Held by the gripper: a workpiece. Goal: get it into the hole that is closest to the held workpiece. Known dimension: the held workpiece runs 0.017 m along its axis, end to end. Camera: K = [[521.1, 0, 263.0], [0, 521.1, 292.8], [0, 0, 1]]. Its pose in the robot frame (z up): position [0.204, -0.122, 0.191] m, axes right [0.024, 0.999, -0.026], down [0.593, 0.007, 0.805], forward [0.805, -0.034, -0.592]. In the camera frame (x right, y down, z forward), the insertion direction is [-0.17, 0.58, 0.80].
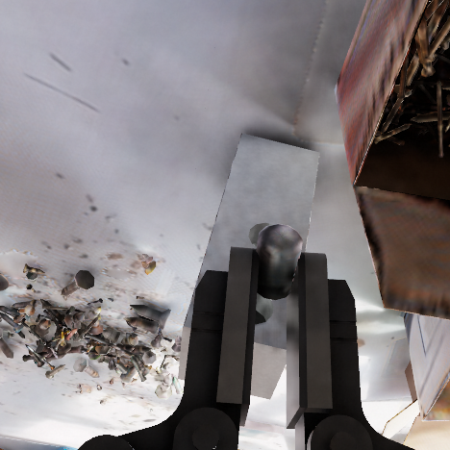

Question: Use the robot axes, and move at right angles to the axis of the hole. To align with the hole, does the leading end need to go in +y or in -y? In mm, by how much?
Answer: -y, 1.4 mm

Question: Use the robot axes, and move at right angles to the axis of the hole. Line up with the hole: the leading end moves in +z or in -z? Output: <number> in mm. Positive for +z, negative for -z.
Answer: -9.9

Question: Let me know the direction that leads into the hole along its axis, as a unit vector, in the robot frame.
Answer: [0.98, -0.20, 0.00]

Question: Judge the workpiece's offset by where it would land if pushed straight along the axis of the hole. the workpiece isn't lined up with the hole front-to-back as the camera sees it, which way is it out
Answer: forward, toward the camera

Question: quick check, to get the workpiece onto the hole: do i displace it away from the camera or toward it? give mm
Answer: away from the camera, 9.4 mm

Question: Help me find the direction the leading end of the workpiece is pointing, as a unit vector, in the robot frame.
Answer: [0.99, -0.11, -0.01]

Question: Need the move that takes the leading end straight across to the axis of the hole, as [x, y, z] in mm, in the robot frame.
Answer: [-0.3, -1.4, -9.9]

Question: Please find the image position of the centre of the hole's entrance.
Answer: (252, 306)

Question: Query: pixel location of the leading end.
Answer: (273, 283)

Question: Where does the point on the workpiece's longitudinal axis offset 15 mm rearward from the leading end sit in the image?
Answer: (279, 242)

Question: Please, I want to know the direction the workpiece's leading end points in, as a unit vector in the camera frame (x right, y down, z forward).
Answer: [-0.08, 0.58, 0.81]

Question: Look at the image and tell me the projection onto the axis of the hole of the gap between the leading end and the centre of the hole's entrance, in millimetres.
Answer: 25.1 mm

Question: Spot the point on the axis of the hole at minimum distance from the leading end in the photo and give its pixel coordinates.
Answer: (268, 252)

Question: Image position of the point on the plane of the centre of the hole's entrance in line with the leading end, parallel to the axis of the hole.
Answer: (256, 335)

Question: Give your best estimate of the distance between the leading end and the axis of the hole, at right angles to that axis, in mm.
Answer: 10.0 mm
